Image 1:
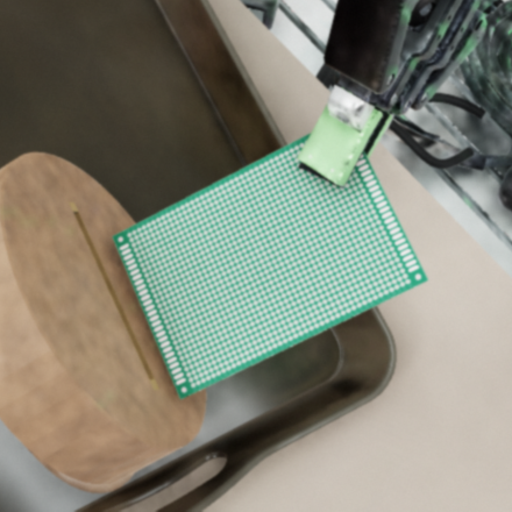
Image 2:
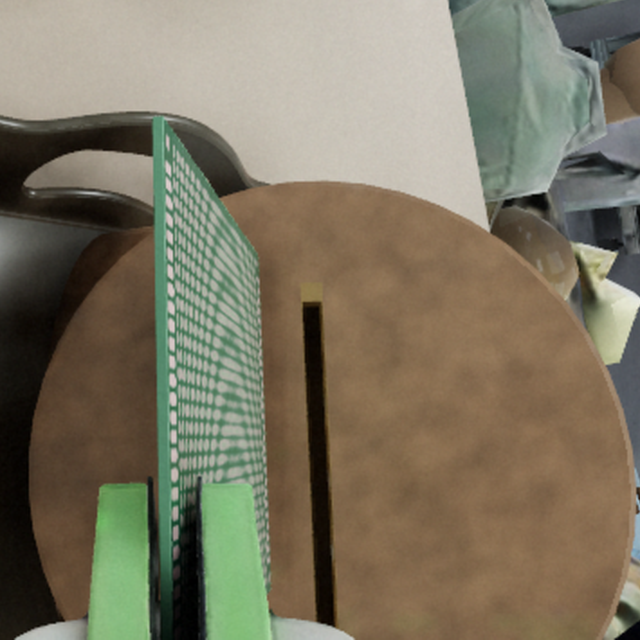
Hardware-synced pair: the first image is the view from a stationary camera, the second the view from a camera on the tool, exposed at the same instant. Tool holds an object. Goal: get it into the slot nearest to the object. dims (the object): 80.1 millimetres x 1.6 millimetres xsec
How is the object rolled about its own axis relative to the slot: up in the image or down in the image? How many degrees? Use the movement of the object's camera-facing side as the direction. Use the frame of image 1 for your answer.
down, 0.2°

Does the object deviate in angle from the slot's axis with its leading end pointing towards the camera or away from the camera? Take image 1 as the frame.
towards

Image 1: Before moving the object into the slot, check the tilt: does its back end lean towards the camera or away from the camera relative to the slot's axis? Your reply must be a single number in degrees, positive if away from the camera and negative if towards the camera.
4.8

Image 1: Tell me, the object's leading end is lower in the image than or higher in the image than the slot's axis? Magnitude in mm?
lower, 16.1 mm

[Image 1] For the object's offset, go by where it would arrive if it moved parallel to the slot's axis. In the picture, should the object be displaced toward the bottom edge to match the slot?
No

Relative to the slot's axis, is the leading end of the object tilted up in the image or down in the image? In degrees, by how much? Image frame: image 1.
up, 3.3°

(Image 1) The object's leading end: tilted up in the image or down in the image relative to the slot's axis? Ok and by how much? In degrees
up, 3.3°

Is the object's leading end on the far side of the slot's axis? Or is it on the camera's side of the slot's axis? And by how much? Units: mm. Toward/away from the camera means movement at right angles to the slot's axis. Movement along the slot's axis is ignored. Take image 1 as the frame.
far side, 10.3 mm

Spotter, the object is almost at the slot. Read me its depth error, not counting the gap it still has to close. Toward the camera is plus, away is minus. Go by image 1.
-10.3 mm
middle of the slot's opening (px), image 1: x=113, y=293
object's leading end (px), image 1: x=145, y=316
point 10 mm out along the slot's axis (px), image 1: x=131, y=282
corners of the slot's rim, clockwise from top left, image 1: x=72, y=211, x=78, y=211, x=154, y=379, x=149, y=380
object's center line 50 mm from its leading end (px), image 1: x=243, y=267
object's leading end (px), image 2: x=261, y=416
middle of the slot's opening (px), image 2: x=319, y=472
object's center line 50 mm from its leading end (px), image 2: x=233, y=411
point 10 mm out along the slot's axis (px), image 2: x=321, y=475
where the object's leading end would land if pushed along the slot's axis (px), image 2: x=261, y=416
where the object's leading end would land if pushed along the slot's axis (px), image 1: x=139, y=320

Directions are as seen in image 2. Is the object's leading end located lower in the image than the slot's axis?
no

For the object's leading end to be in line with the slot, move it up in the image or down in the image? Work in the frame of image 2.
down
